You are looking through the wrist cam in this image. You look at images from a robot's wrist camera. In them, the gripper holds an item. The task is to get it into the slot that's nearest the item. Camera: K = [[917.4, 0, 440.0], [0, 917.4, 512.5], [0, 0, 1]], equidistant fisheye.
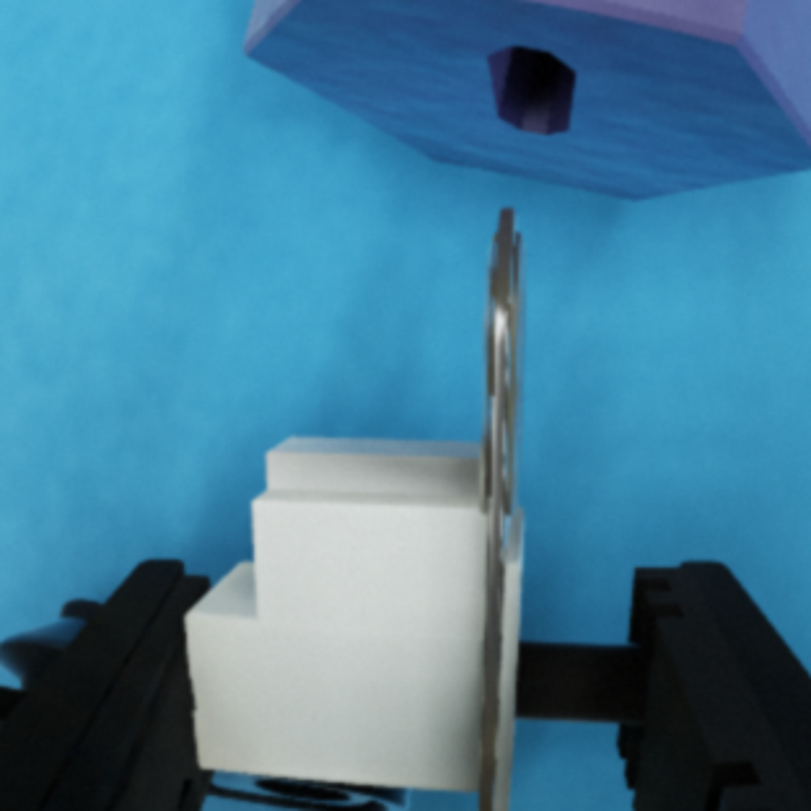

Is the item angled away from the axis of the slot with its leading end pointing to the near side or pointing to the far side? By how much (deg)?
near side, 3.6°
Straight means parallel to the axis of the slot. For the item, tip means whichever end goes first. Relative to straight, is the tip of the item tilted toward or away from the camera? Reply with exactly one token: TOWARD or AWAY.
TOWARD
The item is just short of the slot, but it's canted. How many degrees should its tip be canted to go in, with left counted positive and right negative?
-10.5°
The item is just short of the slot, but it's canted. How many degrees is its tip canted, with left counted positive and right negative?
+10.5°
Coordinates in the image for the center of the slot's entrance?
(532, 97)
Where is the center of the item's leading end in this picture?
(508, 209)
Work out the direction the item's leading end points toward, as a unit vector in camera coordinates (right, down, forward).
[0.01, -0.97, -0.24]
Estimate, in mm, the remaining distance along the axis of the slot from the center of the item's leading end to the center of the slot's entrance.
7.8 mm
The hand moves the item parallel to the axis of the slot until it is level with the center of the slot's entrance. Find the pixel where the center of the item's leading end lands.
(531, 98)
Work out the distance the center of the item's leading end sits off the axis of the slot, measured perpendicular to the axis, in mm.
0.3 mm
